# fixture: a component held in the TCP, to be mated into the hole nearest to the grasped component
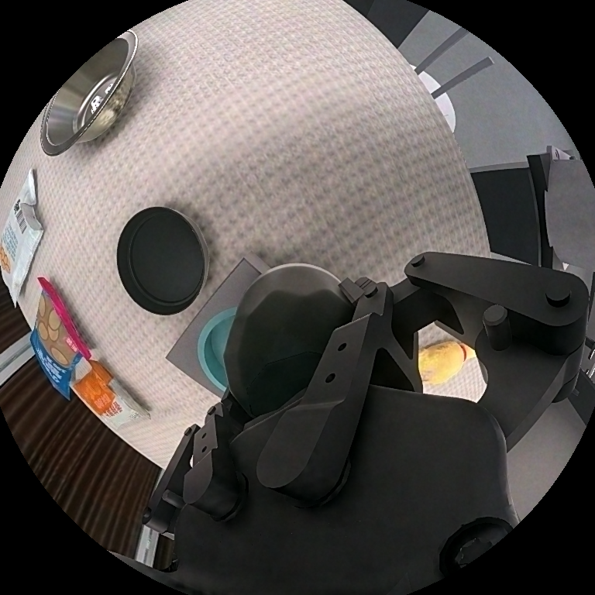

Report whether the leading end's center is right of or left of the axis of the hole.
Right
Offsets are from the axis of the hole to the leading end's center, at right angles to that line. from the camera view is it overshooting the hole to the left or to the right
to the right
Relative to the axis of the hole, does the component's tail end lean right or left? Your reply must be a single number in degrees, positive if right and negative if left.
1
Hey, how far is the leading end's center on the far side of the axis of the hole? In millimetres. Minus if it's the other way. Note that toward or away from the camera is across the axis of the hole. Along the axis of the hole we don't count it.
-37.3
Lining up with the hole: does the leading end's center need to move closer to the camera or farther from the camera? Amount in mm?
Farther, 37.3 mm
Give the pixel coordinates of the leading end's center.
(296, 322)
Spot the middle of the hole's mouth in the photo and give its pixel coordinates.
(254, 361)
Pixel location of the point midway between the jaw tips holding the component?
(300, 337)
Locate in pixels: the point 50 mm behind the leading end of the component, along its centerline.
(303, 374)
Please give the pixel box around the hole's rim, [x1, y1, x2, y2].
[204, 312, 308, 398]
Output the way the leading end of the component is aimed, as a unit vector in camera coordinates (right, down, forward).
[-0.06, -0.36, 0.93]
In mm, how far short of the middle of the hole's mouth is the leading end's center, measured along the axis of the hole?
3.8 mm
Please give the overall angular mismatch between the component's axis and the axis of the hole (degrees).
1°
